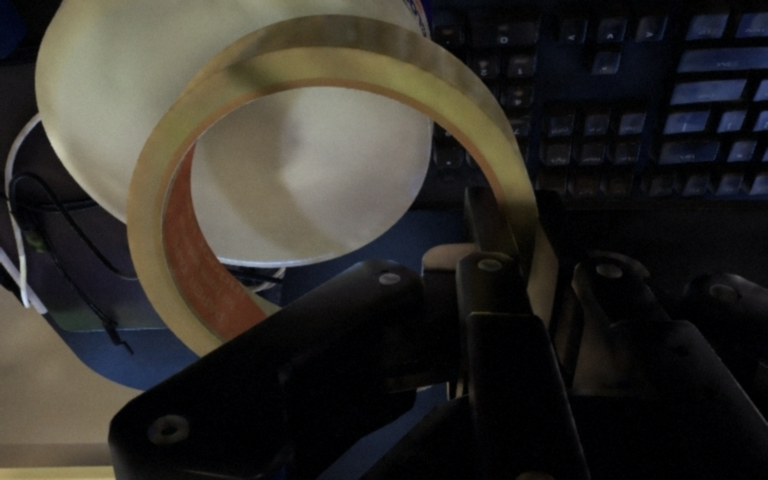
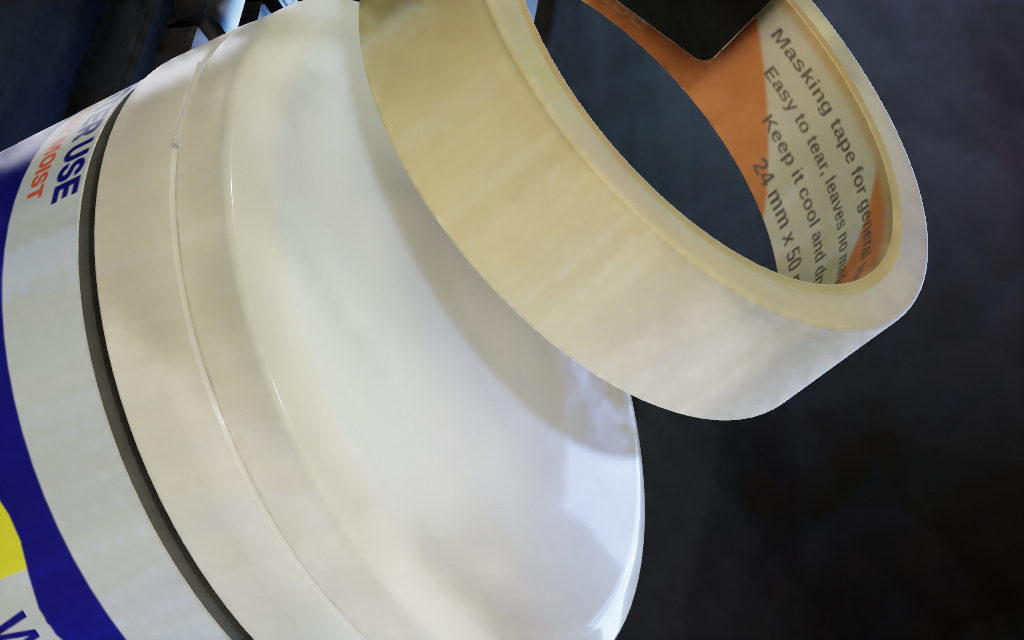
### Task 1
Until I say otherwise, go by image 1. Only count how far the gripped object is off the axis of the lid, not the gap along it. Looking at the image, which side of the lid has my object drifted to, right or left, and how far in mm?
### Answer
Right, 29.7 mm
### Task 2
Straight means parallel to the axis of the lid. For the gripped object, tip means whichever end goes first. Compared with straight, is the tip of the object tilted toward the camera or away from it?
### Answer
The tip is tilted 16° away from the camera.
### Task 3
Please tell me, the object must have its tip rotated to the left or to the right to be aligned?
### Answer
To the left.
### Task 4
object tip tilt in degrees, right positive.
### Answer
3
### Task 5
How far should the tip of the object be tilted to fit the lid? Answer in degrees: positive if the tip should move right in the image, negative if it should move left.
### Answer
-3°
